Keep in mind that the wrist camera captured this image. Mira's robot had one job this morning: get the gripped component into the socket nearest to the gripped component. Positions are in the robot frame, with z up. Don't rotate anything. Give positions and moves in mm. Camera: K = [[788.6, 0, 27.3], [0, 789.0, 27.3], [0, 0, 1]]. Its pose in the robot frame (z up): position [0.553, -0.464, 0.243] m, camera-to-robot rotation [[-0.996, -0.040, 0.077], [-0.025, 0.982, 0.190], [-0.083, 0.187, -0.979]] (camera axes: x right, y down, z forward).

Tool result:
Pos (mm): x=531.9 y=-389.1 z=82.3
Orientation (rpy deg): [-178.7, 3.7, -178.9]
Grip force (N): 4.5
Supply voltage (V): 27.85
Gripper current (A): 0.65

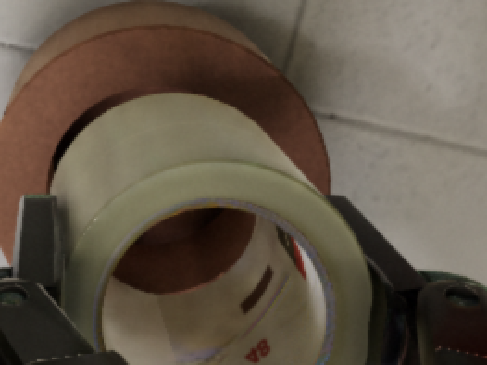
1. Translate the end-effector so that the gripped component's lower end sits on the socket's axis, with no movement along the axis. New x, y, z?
x=533.1 y=-383.8 z=82.3
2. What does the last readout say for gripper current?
0.65 A
